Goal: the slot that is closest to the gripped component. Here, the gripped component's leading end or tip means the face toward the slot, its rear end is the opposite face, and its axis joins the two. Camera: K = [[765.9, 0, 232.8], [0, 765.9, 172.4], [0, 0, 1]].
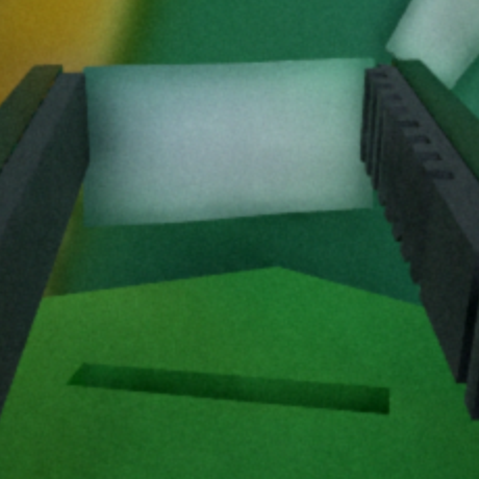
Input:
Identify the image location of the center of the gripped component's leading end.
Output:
(228, 218)
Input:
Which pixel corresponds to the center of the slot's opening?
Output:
(225, 386)
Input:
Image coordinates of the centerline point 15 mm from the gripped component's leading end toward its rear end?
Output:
(225, 106)
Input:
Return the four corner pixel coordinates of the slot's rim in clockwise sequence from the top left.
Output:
(83, 362), (390, 387), (389, 414), (64, 385)
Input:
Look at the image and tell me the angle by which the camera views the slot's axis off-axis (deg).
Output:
61
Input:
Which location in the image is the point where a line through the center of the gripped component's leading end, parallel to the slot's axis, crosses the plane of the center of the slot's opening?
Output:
(231, 356)
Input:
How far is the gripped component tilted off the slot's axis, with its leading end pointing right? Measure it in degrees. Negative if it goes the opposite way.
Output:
1
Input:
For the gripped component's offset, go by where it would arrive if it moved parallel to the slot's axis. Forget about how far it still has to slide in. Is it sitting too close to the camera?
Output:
No
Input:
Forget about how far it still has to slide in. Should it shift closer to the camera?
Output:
Yes
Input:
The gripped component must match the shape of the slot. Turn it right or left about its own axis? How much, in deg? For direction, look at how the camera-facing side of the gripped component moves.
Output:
14 degrees left
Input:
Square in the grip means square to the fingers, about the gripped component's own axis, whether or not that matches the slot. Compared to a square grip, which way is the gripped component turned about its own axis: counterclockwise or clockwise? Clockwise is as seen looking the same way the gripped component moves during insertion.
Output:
counterclockwise
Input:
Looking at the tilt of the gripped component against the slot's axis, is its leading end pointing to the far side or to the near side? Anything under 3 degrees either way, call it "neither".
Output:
neither
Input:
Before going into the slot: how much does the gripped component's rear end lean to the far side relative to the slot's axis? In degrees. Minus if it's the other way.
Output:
1
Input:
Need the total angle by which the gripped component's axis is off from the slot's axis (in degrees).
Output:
1
